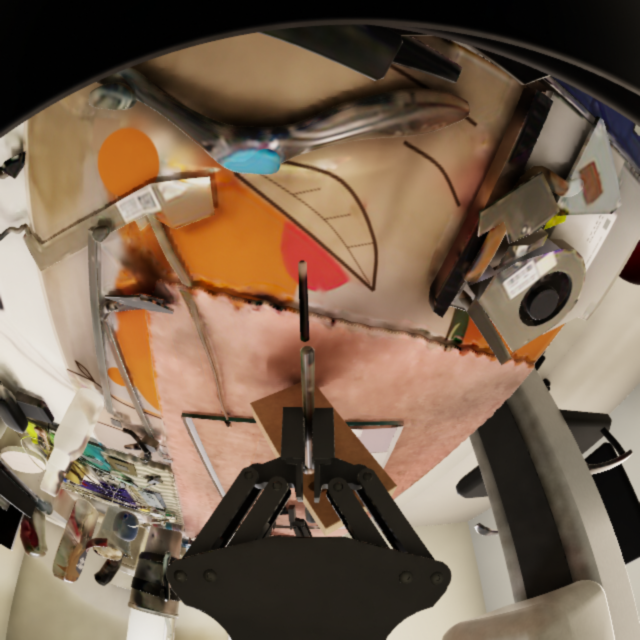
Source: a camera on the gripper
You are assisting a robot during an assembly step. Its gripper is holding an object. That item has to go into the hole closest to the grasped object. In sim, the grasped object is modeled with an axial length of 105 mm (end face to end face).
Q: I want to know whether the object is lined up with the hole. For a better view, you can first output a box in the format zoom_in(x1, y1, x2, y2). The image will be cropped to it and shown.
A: zoom_in(270, 410, 380, 520)
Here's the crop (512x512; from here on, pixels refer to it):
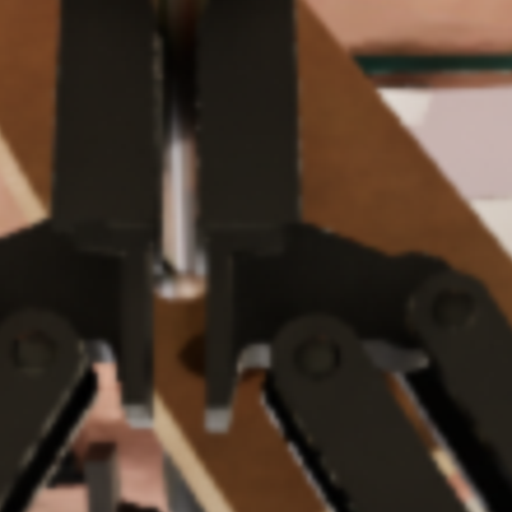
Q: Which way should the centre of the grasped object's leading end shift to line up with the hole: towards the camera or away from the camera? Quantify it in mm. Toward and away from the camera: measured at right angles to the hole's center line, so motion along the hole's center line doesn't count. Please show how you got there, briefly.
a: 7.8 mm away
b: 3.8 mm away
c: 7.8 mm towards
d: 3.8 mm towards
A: Leading end at [180, 266], hole at [226, 335]
Gap along the axis ≈ 27.5 mm
Pushed straight in, it lands at [185, 364]
Its miss has a component of 28.5 px towards the camera
Scale that way ≈ 7.44 px/mm
Offset = 28.5 / 7.44 = 3.8 mm
Answer: b
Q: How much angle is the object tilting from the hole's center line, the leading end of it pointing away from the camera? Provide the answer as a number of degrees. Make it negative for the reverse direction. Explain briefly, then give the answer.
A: Leading end at [180, 266]
30 mm back along its center line: [174, 108]
If it were straight, that would be at [174, 116]
The difference has a component of 8.1 px away from the camera
At about 9.52 px/mm, that's 8.1 / 9.52 = 0.9 mm
Its tail end leans asin(0.9 / 30) = 2° that way, so its leading end points towards the camera
Answer: -2
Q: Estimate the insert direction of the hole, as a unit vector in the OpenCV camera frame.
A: [-0.01, 0.79, 0.61]
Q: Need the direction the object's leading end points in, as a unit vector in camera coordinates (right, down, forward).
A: [-0.01, 0.81, 0.59]
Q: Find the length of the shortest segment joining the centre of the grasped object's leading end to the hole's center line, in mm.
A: 6.2 mm
